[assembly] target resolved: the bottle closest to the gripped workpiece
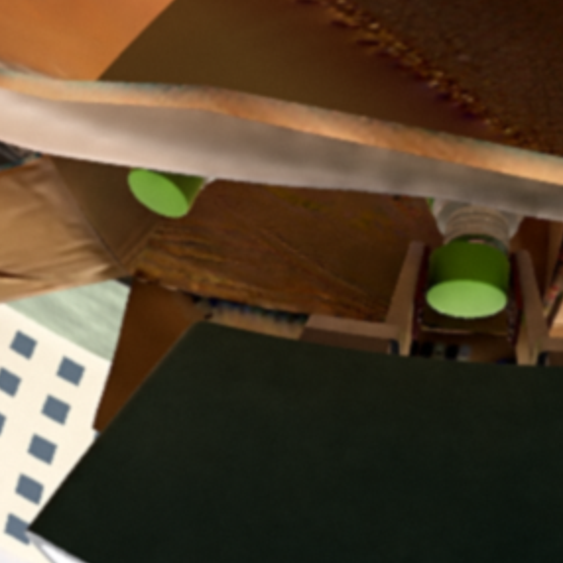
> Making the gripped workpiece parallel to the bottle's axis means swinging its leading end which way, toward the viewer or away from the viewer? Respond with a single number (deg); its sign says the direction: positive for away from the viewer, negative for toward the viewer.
1
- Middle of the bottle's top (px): (476, 252)
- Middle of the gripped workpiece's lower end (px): (468, 264)
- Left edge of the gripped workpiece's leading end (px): (428, 261)
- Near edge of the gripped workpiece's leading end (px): (469, 241)
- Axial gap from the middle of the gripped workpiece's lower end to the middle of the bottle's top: 5 mm
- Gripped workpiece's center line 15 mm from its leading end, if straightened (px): (466, 297)
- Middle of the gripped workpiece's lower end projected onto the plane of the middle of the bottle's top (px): (469, 252)
